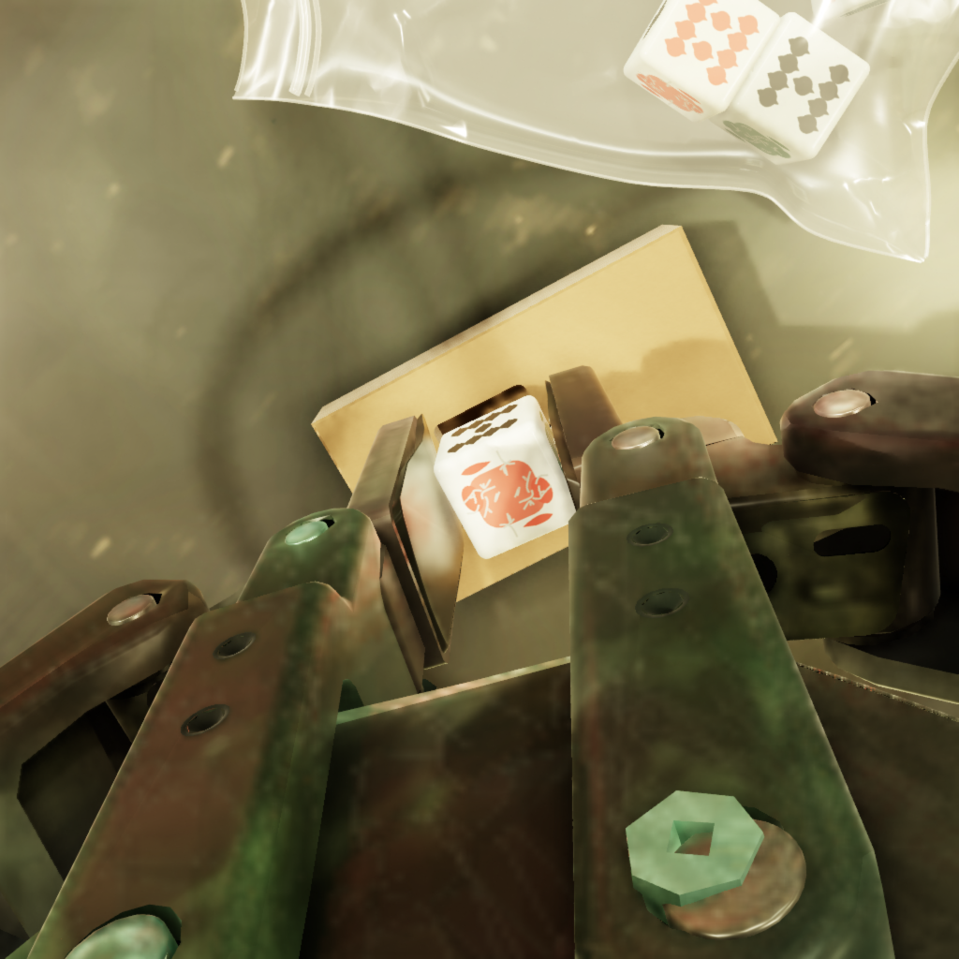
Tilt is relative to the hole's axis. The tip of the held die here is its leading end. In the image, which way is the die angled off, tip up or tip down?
Tip up
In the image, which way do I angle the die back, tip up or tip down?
Tip down
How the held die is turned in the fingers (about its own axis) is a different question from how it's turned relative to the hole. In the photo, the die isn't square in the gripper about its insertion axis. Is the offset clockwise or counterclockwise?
Counterclockwise
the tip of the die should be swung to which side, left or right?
left
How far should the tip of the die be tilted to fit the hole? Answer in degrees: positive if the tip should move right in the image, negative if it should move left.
-3°
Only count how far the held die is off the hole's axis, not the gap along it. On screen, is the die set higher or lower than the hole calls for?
higher
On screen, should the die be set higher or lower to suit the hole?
lower
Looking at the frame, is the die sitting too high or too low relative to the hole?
Too high
